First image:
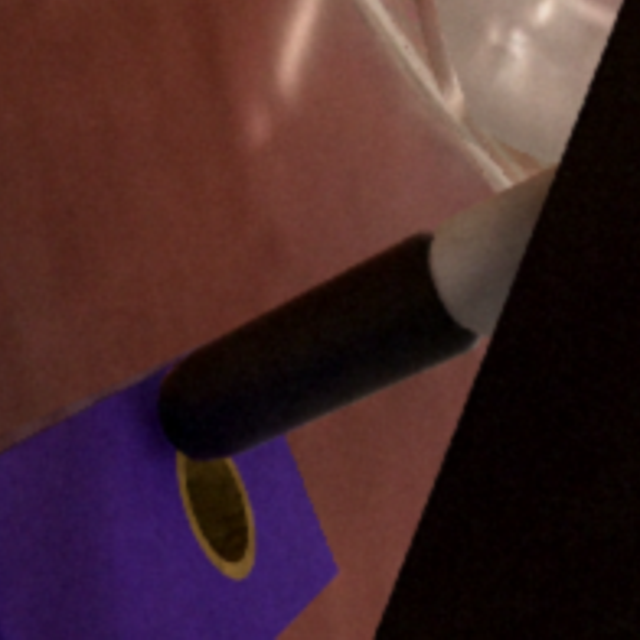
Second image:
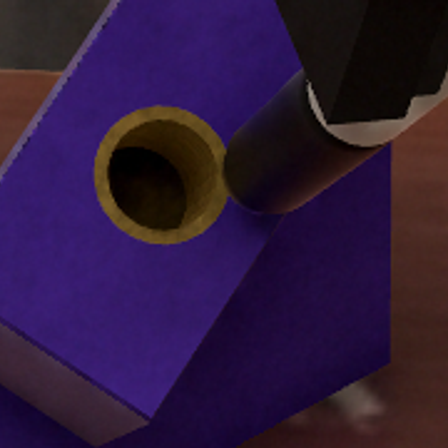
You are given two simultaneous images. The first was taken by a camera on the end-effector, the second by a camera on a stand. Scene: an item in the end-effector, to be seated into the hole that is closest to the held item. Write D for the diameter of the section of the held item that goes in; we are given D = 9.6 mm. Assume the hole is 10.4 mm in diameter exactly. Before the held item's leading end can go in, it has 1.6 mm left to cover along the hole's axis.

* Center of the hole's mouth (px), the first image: (216, 500)
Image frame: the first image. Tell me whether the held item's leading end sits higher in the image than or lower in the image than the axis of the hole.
Higher
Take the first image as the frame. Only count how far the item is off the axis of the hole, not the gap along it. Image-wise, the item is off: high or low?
High
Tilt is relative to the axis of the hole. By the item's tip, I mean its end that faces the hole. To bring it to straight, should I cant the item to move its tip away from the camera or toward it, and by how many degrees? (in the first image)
Tip toward the camera, 10°
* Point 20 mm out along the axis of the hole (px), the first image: (425, 408)
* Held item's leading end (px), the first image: (180, 419)
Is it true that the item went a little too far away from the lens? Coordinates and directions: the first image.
No
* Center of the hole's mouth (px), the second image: (162, 175)
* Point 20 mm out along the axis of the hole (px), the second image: (198, 144)
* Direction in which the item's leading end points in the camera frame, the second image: [-0.28, 0.17, 0.95]
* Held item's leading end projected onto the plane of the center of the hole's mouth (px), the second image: (254, 179)
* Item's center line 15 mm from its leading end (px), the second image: (309, 134)
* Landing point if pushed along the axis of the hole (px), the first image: (163, 427)
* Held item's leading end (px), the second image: (258, 177)
